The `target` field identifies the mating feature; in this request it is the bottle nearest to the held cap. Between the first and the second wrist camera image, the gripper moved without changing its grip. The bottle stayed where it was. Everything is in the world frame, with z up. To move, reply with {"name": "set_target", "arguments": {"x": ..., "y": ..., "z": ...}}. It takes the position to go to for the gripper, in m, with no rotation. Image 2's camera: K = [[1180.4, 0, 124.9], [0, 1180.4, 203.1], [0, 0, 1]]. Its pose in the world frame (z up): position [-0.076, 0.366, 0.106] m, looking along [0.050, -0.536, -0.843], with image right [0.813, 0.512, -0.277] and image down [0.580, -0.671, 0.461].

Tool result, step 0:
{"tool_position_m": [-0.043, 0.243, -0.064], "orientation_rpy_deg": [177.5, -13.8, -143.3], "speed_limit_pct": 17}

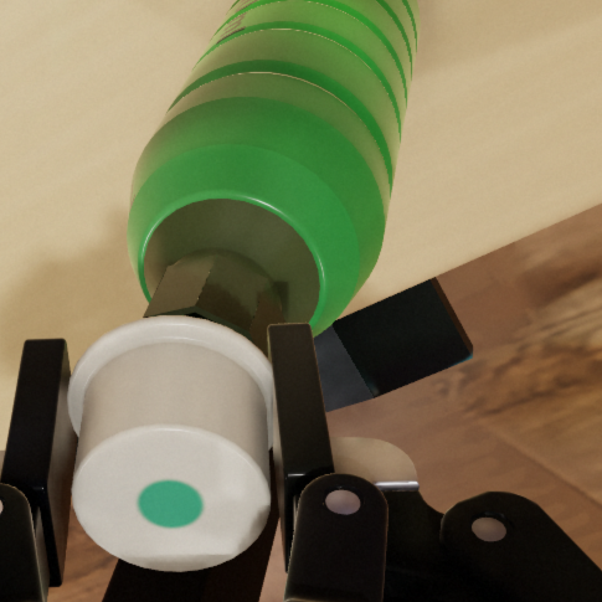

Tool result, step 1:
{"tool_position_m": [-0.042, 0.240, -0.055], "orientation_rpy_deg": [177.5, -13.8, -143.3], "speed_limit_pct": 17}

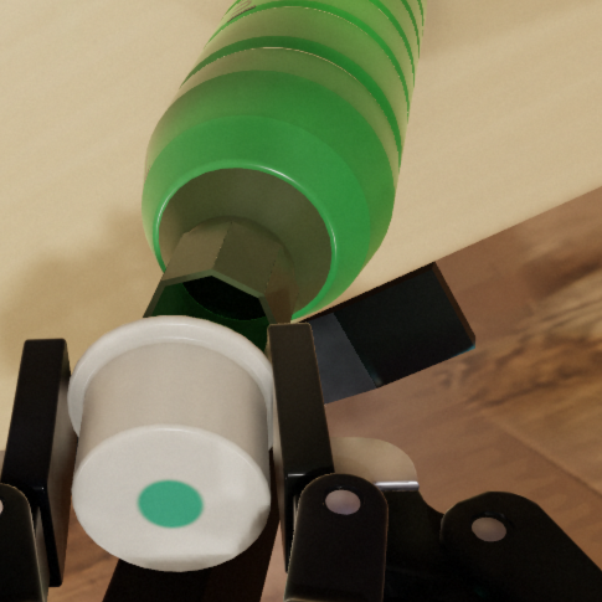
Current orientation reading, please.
[177.5, -13.8, -143.3]
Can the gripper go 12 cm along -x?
{"name": "set_target", "arguments": {"x": -0.162, "y": 0.240, "z": -0.055}}
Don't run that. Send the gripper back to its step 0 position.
{"name": "set_target", "arguments": {"x": -0.043, "y": 0.243, "z": -0.064}}
